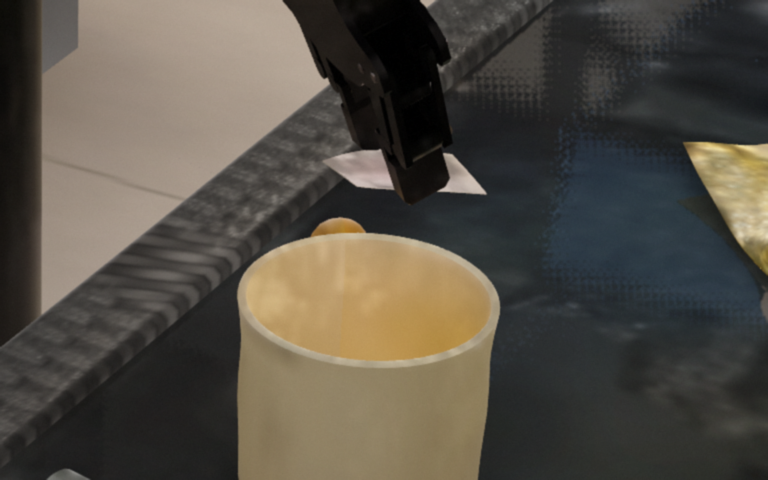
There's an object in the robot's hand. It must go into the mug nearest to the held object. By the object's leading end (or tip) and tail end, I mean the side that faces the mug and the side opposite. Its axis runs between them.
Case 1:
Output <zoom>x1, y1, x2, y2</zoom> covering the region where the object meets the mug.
<zoom>140, 10, 610, 480</zoom>
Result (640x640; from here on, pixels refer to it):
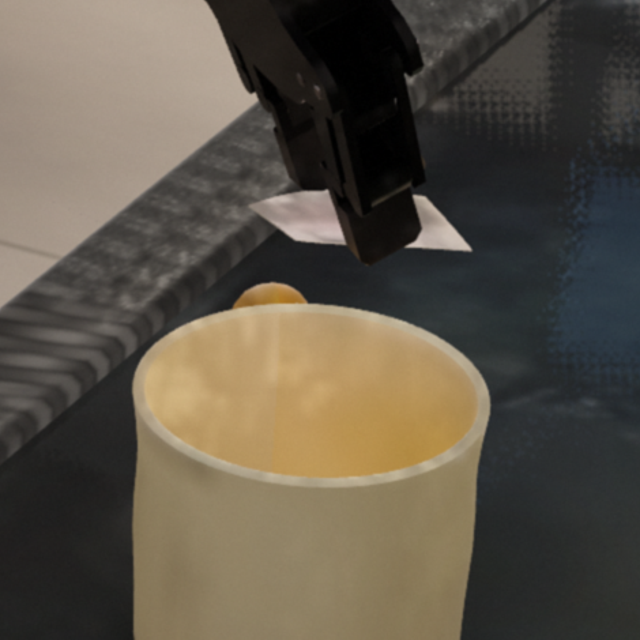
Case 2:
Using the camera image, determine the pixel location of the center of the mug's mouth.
[312, 389]
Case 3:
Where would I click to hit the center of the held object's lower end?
[338, 224]
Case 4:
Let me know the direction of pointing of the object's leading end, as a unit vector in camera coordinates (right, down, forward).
[-0.32, 0.86, 0.40]
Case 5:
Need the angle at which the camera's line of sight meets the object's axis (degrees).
67.4
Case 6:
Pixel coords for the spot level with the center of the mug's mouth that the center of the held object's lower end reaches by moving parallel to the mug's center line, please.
[328, 385]
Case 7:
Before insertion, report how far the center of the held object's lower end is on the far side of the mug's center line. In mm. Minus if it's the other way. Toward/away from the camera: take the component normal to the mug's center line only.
2.7
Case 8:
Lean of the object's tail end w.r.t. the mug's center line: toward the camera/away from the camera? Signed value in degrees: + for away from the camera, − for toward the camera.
4.3
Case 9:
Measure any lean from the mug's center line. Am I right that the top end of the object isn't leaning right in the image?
No
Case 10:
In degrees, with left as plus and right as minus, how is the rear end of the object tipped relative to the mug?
-15.0°
